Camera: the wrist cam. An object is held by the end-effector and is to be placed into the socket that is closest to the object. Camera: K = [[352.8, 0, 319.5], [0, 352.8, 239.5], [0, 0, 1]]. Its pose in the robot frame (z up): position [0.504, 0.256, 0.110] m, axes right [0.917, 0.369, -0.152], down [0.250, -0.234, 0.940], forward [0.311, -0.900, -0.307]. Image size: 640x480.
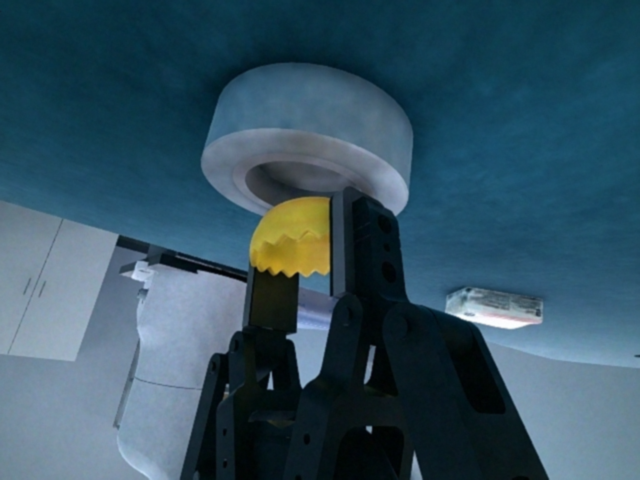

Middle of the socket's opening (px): [304, 192]
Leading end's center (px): [308, 212]
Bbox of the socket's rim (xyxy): [245, 161, 363, 216]
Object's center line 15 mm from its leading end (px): [311, 246]
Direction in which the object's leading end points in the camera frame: [-0.09, -0.92, 0.37]
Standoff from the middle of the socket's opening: 5.6 mm
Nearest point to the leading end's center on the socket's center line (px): [301, 205]
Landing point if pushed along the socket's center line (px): [310, 199]
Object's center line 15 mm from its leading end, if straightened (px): [302, 247]
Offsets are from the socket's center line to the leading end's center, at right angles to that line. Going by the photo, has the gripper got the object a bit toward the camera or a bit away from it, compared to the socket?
A bit away from the camera, 5.6 mm.
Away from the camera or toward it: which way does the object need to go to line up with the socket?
toward
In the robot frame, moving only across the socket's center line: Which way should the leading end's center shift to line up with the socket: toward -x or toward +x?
-x
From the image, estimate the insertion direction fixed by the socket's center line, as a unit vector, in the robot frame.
[0.00, 0.00, -1.00]
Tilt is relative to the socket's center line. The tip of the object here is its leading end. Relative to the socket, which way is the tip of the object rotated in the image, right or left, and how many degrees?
Left, 13.6 degrees
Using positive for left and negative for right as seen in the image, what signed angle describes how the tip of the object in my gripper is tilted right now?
13.6°
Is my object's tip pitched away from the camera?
Yes.
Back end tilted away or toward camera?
toward
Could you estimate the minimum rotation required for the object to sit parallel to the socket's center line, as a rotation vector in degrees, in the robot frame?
[9, -12, 0]
